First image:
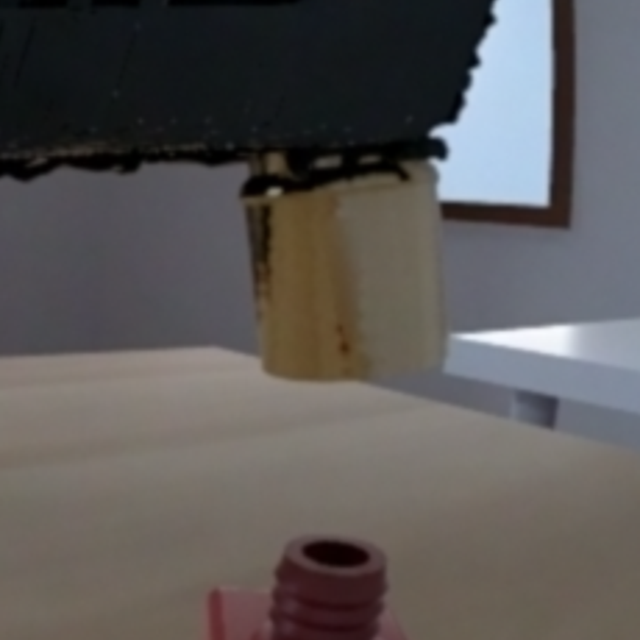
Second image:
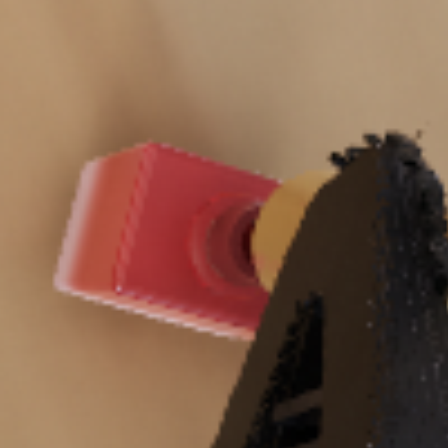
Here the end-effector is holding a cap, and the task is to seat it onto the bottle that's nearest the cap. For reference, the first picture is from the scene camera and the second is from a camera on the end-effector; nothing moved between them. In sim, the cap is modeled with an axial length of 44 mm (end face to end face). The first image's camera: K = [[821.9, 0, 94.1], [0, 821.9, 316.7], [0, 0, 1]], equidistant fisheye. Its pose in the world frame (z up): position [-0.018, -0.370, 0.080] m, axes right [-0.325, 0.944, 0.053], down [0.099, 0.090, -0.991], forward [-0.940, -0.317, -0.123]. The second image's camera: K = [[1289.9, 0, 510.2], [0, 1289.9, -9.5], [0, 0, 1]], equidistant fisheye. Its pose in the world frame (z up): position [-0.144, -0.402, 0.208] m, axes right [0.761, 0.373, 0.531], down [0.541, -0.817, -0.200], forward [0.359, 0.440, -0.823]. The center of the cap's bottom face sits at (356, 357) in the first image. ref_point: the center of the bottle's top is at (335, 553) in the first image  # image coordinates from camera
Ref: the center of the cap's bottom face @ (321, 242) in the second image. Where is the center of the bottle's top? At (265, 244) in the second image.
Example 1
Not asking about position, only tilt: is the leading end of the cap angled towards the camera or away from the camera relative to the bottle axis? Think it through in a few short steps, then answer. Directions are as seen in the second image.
Leading end at (321, 242)
10 mm back along its center line: (356, 257)
If it were straight, that would be at (358, 239)
The difference has a component of 2.4 px towards the camera
At about 8.24 px/mm, that's 2.4 / 8.24 = 0.3 mm
Its back end leans asin(0.3 / 10) = 2° that way, so its leading end points away from the camera
=> away
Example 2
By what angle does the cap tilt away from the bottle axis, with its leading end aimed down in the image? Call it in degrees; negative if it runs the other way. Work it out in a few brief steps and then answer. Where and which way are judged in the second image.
Leading end at (321, 242)
10 mm back along its center line: (356, 257)
If it were straight, that would be at (358, 239)
The difference has a component of 17.0 px down in the image
At about 9.1 px/mm, that's 17.0 / 9.1 = 1.9 mm
Its back end leans asin(1.9 / 10) = 11° that way, so its leading end points up in the image
=> -11
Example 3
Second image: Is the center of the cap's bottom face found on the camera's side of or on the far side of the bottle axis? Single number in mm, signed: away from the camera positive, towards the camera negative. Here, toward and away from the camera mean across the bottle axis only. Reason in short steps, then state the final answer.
The second image: leading end at (321, 242), bottle at (265, 244)
The first image: leading end at (356, 357), bottle at (335, 553)
Let g be the gap along the axis, d the offset away from the second image's camera, and s the offset downward in the second image
s ≈ 0.3 mm
In the second image it looks 6.6 mm out along the axis: 0.36 g + 0.93 d = 6.6
In the first image it looks 17.4 mm out along the axis: 0.93 g - 0.32 d - 0.2 s = 17.4
Solving: g = 18.7 mm, d = -0.2 mm
=> -0.2
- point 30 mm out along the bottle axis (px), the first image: (370, 231)
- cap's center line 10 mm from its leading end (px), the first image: (345, 246)
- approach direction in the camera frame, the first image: [-0.05, 0.99, 0.12]
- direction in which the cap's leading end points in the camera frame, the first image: [0.14, 0.98, 0.14]
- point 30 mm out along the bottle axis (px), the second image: (365, 237)
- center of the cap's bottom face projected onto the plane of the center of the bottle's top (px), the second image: (263, 246)
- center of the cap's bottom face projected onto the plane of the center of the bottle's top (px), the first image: (331, 552)
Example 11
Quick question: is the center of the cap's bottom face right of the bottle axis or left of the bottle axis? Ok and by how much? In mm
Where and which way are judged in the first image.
0.4 mm left
